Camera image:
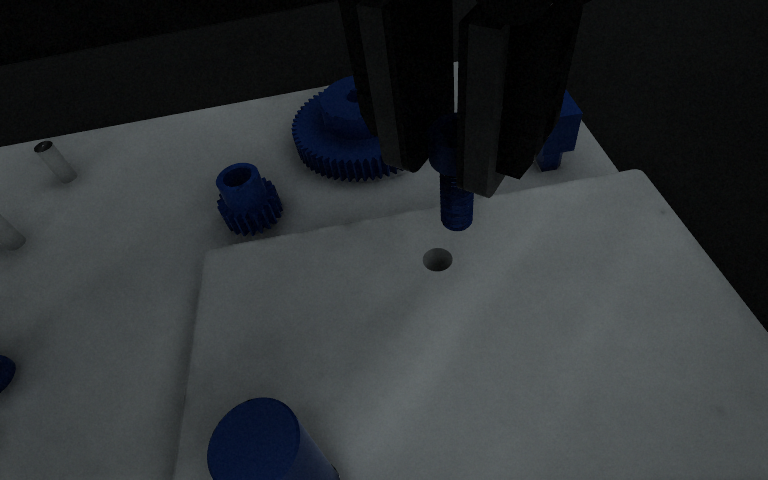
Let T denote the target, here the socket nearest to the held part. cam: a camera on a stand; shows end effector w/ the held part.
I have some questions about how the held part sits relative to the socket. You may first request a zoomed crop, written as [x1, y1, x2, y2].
[330, 90, 610, 370]
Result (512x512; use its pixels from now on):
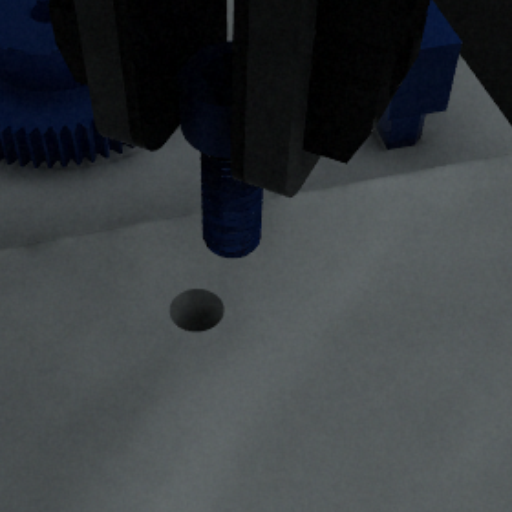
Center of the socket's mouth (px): [196, 309]
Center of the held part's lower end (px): [231, 236]
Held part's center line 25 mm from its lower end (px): [229, 97]
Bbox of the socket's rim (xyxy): [169, 288, 223, 330]
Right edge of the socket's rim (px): [223, 308]
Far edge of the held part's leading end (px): [230, 215]
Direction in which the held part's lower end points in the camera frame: [0.12, 0.64, 0.75]
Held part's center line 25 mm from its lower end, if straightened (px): [230, 96]
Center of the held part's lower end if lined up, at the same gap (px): [190, 209]
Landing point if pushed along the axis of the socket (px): [232, 336]

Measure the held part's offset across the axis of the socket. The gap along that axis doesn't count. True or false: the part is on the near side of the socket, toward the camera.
True

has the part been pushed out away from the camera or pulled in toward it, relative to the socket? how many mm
pulled in toward the camera, 5.9 mm

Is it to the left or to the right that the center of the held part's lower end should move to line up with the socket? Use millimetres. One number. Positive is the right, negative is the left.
-5.7

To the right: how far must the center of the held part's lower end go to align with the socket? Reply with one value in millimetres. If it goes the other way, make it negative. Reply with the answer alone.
-5.7
